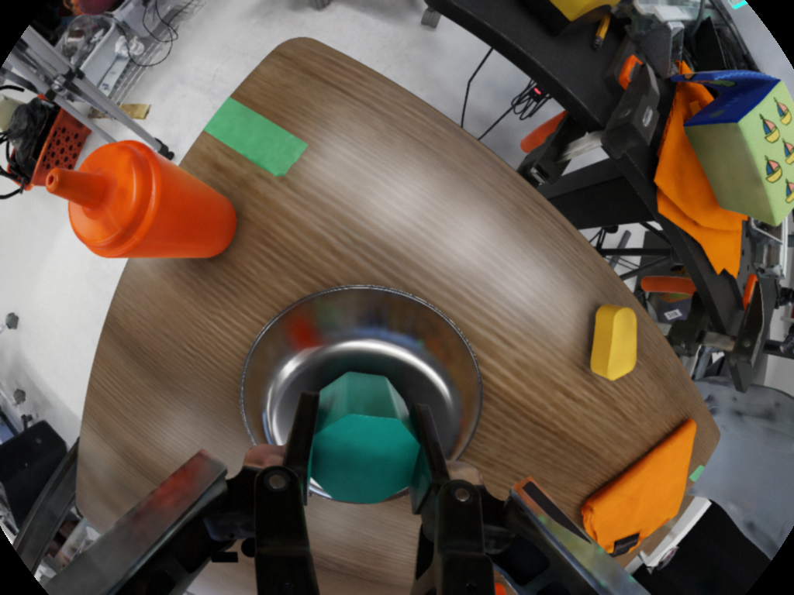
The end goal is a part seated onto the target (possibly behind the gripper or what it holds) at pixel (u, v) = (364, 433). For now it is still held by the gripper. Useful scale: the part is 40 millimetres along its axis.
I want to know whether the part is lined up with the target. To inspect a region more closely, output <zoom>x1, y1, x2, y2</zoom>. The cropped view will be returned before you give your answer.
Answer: <zoom>190, 190, 540, 540</zoom>
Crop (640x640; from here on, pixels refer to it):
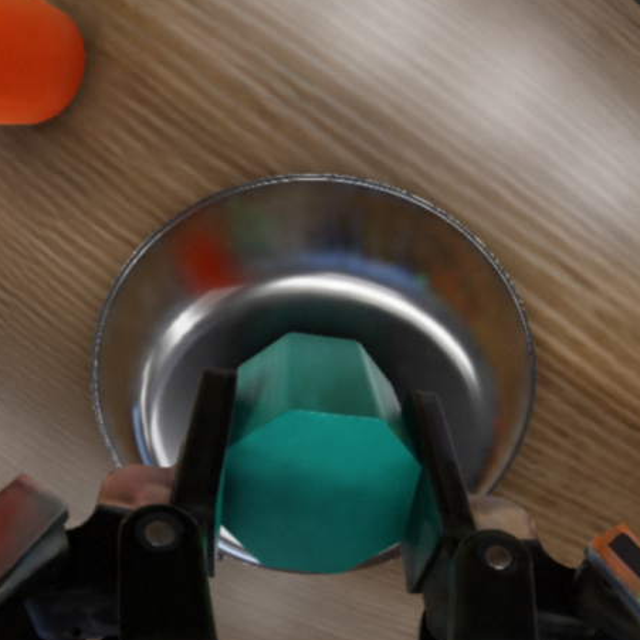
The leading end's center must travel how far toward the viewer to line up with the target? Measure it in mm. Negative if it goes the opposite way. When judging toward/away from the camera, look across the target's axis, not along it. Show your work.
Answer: Leading end at [311, 405], target at [318, 445]
Gap along the axis ≈ 3.0 mm
Pushed straight on, it lands at [311, 399]
Its miss has a component of 46.0 px toward the viewer
Scale that way ≈ 3.4 px/mm
Offset = 46.0 / 3.4 = 13.5 mm
So: -13.5
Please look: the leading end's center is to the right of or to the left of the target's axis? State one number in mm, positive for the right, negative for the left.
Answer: -1.1
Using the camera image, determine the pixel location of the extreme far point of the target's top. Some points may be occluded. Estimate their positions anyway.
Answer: [327, 571]
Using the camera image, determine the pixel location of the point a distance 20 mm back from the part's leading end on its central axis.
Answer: [315, 445]
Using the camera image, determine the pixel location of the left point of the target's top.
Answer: [146, 445]
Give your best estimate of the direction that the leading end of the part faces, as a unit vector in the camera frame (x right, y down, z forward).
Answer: [-0.14, -0.10, 0.98]
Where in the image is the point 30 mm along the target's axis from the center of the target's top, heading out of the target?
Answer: [323, 514]
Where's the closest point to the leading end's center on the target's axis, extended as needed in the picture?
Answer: [319, 451]
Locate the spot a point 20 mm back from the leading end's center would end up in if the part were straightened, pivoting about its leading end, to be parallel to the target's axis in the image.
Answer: [313, 446]
